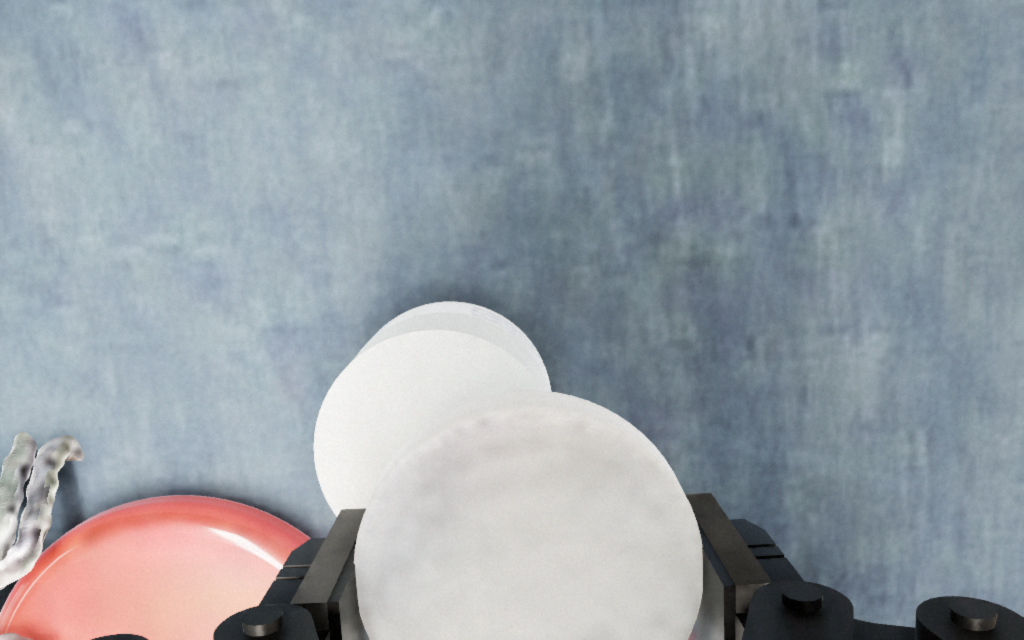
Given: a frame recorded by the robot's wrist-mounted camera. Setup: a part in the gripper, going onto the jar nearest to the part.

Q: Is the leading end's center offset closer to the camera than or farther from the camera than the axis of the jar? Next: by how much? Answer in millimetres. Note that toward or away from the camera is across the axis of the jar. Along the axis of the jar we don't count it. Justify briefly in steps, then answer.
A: Leading end at [527, 548], jar at [436, 451]
Gap along the axis ≈ 33.2 mm
Pushed straight on, it lands at [524, 478]
Its miss has a component of 18.0 px farther from the camera
Scale that way ≈ 4.91 px/mm
Offset = 18.0 / 4.91 = 3.7 mm
=> 3.7 mm farther

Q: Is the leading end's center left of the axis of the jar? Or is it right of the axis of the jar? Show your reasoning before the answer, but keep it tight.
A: Leading end at [527, 548], jar at [436, 451]
Gap along the axis ≈ 33.2 mm
Pushed straight on, it lands at [524, 478]
Its miss has a component of 89.9 px right
Scale that way ≈ 5.1 px/mm
Offset = 89.9 / 5.1 = 17.6 mm
=> Right
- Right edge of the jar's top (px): [560, 464]
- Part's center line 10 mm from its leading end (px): [528, 577]
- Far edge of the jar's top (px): [425, 568]
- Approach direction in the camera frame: [0.00, -0.15, 0.99]
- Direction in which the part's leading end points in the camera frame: [0.00, -0.18, 0.98]
